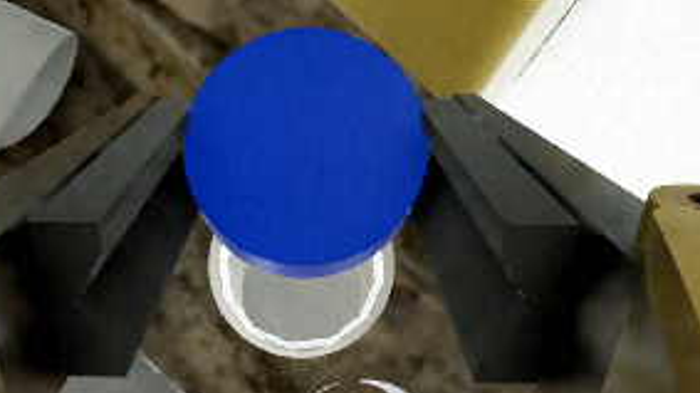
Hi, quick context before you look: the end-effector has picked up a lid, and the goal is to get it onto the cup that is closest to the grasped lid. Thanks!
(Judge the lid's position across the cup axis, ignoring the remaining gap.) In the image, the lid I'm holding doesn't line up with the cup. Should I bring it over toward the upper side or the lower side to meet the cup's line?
lower
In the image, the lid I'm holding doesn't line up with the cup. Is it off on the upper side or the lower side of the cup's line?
upper
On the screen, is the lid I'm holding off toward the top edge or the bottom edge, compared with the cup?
top
